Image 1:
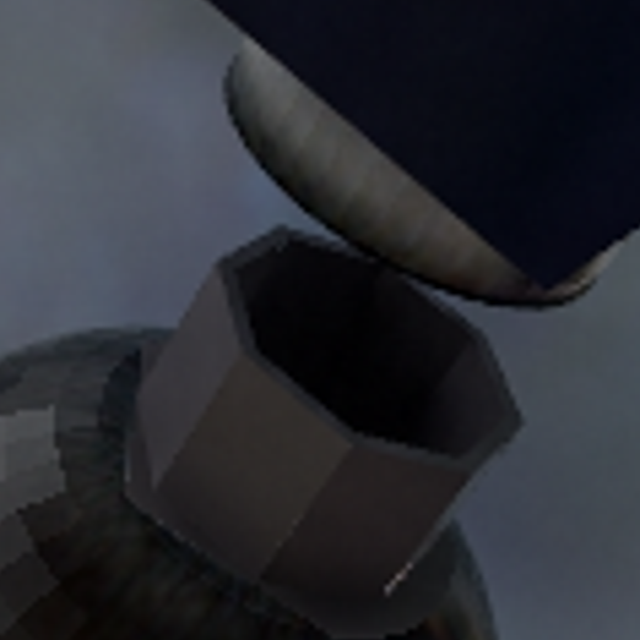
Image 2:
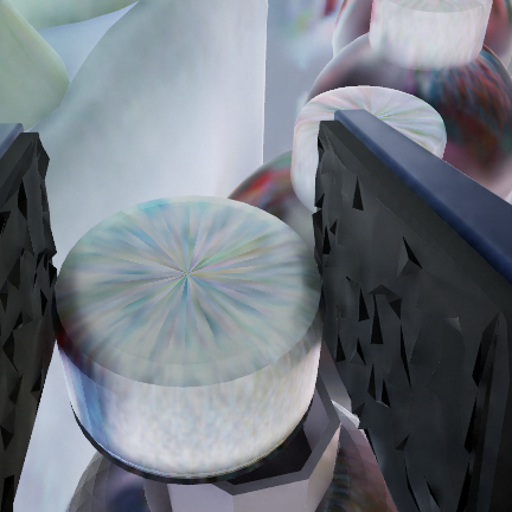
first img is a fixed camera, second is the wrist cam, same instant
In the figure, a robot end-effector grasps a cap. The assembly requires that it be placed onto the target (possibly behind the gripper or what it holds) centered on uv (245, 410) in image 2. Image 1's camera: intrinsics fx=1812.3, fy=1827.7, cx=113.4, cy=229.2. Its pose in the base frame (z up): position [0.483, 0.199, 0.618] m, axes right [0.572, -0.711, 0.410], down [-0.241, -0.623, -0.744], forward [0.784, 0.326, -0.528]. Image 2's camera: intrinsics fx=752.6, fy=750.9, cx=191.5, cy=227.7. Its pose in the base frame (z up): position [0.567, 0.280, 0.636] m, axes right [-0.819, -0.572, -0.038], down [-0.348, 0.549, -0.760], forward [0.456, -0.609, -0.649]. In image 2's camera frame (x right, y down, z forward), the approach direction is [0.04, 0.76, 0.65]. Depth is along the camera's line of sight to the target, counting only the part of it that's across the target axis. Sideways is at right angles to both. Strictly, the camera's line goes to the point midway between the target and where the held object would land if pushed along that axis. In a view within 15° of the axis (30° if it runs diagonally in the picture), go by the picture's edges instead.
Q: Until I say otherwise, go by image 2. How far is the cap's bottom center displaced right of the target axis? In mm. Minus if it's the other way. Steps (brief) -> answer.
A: Bottom at (191, 372), target at (245, 410)
Gap along the axis ≈ 11.6 mm
Pushed straight on, it lands at (194, 424)
Its miss has a component of 51.5 px left
Scale that way ≈ 7.06 px/mm
Offset = 51.5 / 7.06 = 7.3 mm
=> -7.3
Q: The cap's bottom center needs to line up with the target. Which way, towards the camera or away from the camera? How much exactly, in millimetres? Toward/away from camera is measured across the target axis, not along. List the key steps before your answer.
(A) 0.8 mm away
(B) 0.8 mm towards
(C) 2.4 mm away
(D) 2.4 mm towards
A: Image 2: bottom at (191, 372), target at (245, 410)
Image 1: bottom at (414, 164), target at (371, 342)
Let g be the gap along the axis, d the offset away from image 2's camera, and s the offset to the right in image 2
s ≈ -7.3 mm
In image 2 it looks 4.6 mm out along the axis: 0.59 g + 0.81 d + 0.05 s = 4.6
In image 1 it looks 13.0 mm out along the axis: 0.86 g + 0.19 d - 0.47 s = 13.0
Solving: g = 11.6 mm, d = -2.4 mm
=> C
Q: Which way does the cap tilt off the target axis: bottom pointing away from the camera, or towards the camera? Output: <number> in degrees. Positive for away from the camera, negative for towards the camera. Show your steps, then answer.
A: Bottom at (191, 372)
10 mm back along its center line: (188, 322)
If it were straight, that would be at (188, 320)
The difference has a component of 1.4 px towards the camera
At about 6.08 px/mm, that's 1.4 / 6.08 = 0.2 mm
Its back end leans asin(0.2 / 10) = 1° that way, so its bottom points away from the camera
=> 1
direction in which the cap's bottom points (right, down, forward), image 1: [-0.39, 0.75, 0.53]
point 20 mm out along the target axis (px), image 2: (247, 314)
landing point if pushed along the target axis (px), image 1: (341, 276)
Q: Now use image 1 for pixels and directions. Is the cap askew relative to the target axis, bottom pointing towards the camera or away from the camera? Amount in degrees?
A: 1 degree away
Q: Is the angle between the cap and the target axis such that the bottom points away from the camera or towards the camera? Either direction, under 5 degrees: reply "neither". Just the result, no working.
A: neither
